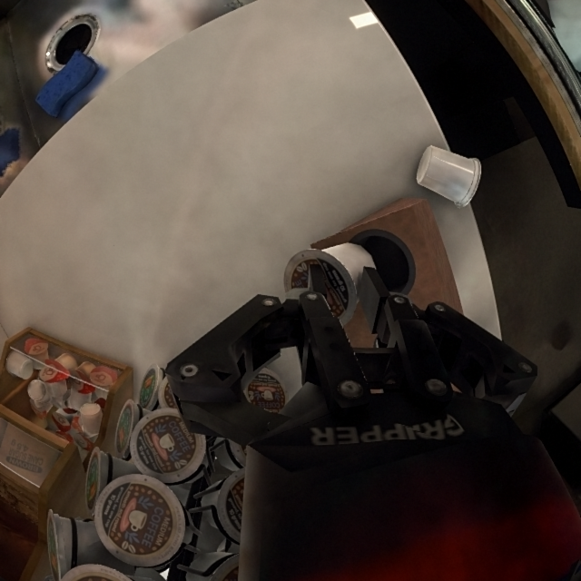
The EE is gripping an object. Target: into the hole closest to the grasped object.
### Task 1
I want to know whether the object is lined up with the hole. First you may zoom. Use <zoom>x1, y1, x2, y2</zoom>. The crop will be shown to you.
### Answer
<zoom>250, 180, 430, 360</zoom>
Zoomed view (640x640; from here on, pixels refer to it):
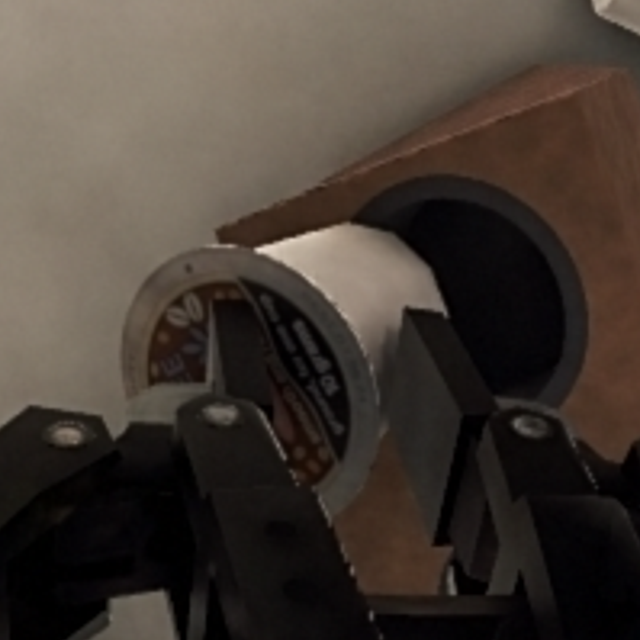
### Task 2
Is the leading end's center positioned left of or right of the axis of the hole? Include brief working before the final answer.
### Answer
Leading end at (363, 313), hole at (452, 314)
Gap along the axis ≈ 2.5 mm
Pushed straight in, it lands at (368, 309)
Its miss has a component of 84.8 px left
Scale that way ≈ 4.77 px/mm
Offset = 84.8 / 4.77 = 17.8 mm
=> left
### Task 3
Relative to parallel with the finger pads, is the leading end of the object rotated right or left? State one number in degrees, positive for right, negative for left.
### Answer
37
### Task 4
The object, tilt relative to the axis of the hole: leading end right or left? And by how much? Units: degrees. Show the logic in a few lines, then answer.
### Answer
Leading end at (363, 313)
30 mm back along its center line: (287, 363)
If it were straight, that would be at (289, 362)
The difference has a component of 1.6 px left
At about 5.13 px/mm, that's 1.6 / 5.13 = 0.3 mm
Its tail end leans asin(0.3 / 30) = 1° that way, so its leading end points right
=> 1 degree right
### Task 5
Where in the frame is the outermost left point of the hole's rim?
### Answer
(347, 289)
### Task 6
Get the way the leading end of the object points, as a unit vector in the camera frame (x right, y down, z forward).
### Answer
[0.60, -0.35, 0.72]
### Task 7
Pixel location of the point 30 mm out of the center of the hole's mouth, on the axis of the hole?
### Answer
(388, 365)
